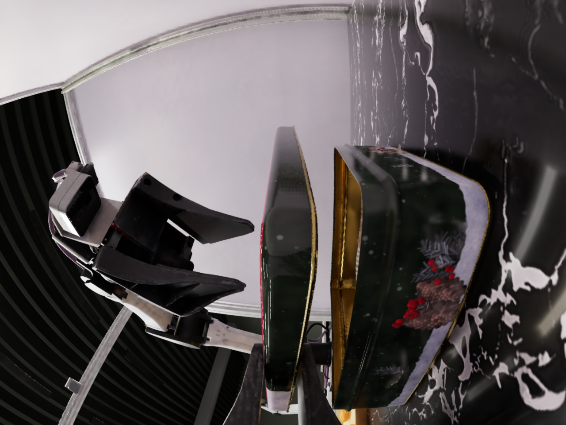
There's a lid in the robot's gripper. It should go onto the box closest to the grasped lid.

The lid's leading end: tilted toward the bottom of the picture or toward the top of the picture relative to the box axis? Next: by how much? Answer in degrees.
0.4° up
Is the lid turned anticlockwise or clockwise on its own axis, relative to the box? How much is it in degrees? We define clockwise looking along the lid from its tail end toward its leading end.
8.5° clockwise
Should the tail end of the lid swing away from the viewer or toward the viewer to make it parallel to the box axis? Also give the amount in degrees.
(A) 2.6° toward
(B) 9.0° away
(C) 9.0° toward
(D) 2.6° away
B
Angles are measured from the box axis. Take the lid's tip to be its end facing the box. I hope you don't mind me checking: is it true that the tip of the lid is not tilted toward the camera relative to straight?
Yes
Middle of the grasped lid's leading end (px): (294, 265)
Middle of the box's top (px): (338, 265)
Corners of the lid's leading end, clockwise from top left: (295, 121), (325, 236), (289, 417), (288, 270)
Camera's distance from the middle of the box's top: 19.4 cm
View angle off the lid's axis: 86.7°
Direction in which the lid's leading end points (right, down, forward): [1.00, 0.03, 0.01]
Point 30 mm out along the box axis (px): (300, 264)
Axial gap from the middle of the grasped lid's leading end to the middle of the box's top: 33.4 mm
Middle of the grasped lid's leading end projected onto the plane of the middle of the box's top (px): (339, 265)
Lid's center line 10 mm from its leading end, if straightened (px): (280, 264)
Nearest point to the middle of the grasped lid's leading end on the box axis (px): (296, 264)
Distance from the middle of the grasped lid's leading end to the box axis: 14.9 mm
